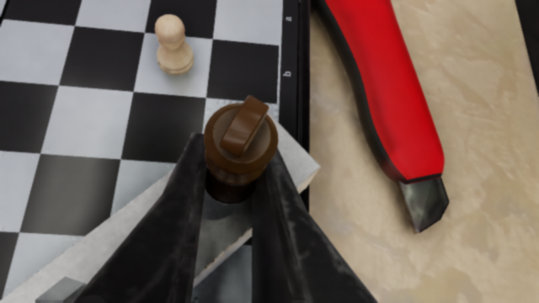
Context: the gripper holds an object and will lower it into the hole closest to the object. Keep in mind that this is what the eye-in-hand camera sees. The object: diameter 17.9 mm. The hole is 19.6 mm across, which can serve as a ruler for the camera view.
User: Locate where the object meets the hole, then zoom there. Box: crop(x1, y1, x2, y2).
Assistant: crop(130, 30, 370, 270)
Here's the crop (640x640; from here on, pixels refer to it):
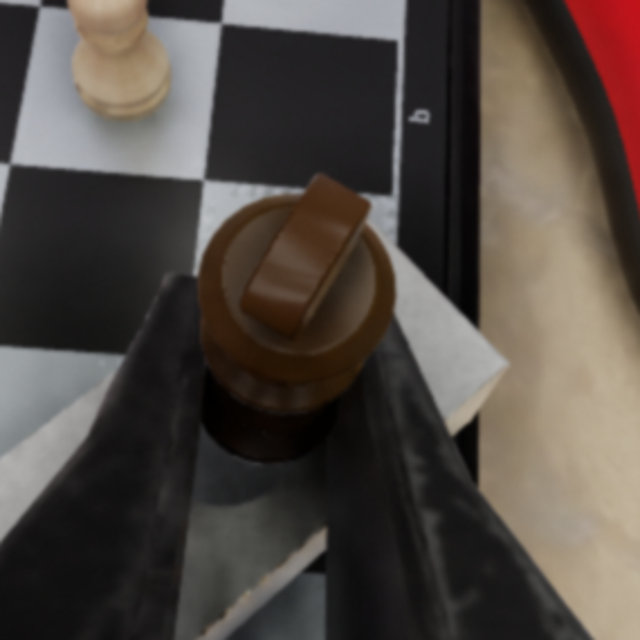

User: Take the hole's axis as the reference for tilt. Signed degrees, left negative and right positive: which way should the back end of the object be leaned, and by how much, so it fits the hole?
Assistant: -3°

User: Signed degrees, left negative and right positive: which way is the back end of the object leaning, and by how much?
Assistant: +3°

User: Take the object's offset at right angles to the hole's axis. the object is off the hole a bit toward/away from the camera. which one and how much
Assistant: away, 3 mm

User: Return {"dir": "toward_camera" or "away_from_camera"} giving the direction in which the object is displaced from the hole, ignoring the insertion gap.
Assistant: {"dir": "away_from_camera"}

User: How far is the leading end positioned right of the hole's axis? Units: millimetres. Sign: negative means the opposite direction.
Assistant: +5

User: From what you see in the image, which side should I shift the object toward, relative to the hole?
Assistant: The left

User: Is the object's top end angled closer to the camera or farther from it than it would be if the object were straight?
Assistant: It's angled closer to the camera.

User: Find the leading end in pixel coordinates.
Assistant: (267, 396)

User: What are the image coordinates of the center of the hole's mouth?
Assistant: (225, 428)

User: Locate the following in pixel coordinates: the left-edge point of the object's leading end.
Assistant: (195, 399)

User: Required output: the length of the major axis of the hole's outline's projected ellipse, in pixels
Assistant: 158 px

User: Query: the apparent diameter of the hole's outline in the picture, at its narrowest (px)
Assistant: 150 px

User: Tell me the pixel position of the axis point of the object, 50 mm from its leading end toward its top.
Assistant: (304, 261)

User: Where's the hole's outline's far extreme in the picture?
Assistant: (223, 354)

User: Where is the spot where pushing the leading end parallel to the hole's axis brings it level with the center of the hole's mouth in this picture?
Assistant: (267, 404)

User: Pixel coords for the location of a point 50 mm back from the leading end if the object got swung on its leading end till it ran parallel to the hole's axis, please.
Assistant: (273, 216)
